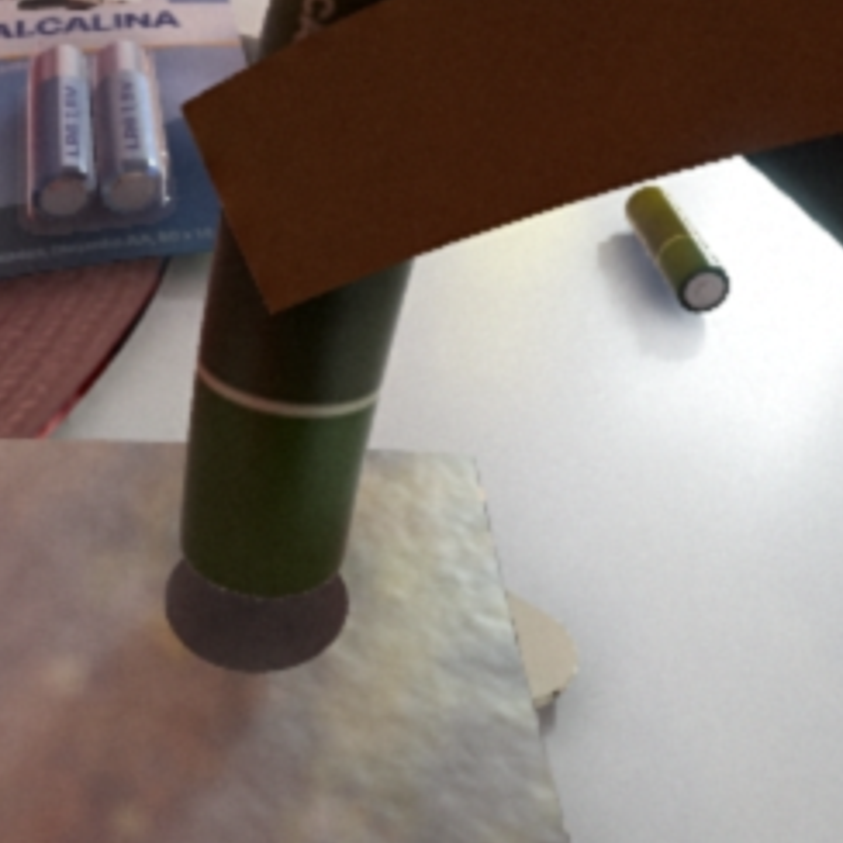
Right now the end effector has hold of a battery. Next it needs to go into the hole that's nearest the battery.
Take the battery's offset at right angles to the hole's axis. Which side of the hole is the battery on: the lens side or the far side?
the far side
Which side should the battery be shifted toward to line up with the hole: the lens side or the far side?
the lens side
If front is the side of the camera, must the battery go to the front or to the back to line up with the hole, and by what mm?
To the front, 0.6 mm.
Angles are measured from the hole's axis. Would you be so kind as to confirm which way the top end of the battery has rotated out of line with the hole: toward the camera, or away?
Away
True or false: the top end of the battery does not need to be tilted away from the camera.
True
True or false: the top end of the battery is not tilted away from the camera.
False
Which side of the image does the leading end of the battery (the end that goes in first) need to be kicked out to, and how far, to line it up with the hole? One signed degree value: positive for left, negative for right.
-4°
